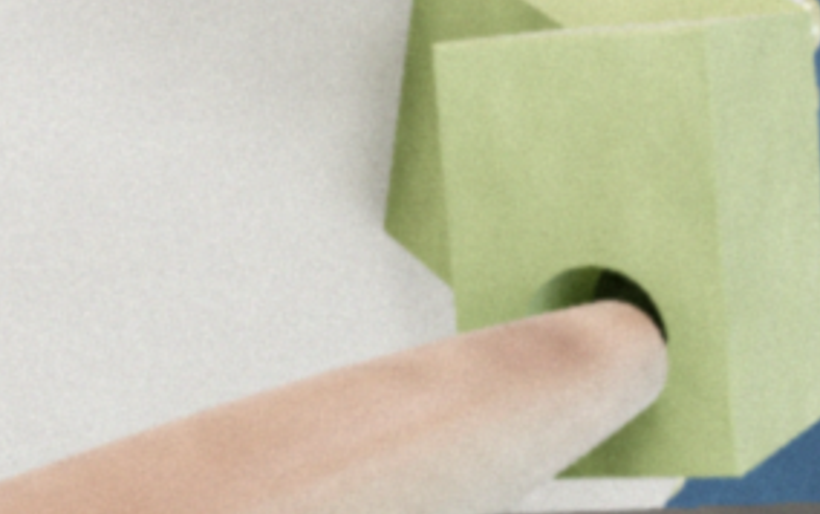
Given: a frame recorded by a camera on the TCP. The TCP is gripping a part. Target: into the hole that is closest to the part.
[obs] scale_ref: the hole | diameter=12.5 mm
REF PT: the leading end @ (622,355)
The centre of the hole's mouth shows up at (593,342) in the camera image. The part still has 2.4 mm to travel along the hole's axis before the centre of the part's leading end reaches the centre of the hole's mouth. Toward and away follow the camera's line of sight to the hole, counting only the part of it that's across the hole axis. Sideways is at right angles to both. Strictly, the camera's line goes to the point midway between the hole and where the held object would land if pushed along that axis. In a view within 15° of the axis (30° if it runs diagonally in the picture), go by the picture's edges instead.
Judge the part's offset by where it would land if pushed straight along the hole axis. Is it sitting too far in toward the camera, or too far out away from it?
Too far in toward the camera
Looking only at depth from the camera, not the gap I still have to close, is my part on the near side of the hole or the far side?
It's on the near side.
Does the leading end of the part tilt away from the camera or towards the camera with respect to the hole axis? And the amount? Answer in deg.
6.5° towards
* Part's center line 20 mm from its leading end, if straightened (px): (533,398)
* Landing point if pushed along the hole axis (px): (631,350)
